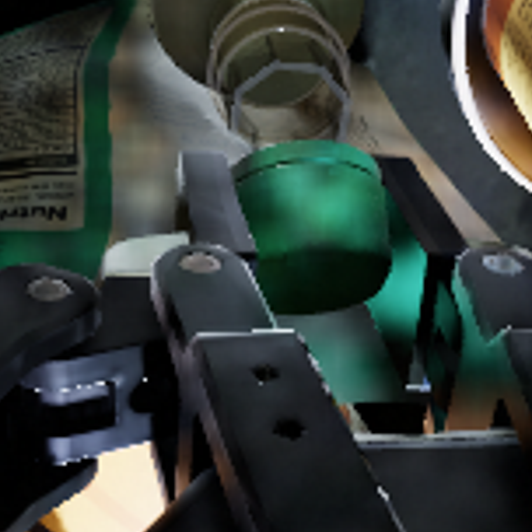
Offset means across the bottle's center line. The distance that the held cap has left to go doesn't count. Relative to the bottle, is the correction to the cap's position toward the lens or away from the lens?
Toward the lens
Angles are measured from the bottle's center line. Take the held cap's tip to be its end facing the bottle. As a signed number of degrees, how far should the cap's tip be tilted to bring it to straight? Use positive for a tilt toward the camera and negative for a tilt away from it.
-31°
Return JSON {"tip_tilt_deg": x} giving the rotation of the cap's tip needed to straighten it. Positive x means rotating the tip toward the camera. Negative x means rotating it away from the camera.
{"tip_tilt_deg": -31}
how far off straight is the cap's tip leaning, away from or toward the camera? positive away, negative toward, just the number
-31°
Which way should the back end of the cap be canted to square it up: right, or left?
It should be canted right.
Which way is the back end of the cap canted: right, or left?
It's canted left.
